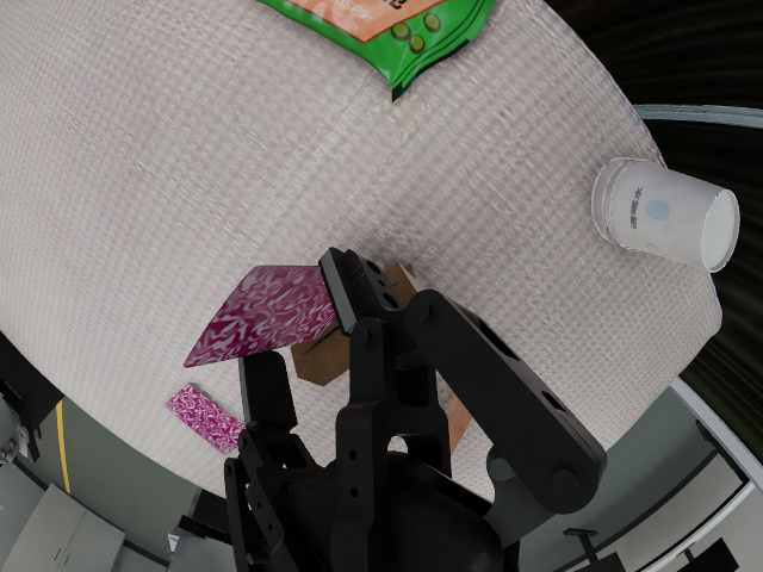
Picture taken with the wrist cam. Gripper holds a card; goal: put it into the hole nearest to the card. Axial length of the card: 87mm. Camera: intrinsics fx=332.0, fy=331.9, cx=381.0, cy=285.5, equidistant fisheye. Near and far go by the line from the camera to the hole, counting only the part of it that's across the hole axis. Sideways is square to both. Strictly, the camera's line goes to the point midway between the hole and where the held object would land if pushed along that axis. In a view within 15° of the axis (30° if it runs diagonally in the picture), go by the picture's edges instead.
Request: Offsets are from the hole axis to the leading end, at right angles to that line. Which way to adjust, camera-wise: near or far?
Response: Far.

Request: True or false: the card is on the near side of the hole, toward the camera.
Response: True

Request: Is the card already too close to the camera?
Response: Yes

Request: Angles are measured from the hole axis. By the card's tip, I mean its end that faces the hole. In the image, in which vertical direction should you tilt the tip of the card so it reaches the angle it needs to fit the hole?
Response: Down

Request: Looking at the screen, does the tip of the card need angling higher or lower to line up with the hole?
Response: Lower

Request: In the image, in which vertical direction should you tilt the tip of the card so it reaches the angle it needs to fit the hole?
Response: Down

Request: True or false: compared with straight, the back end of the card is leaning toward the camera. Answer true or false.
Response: true

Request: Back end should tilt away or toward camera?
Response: away

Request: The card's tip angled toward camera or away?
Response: away

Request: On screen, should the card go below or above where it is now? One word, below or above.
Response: below

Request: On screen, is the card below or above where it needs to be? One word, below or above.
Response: above

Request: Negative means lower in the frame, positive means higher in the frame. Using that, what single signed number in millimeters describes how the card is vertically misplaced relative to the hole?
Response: +7.2 mm
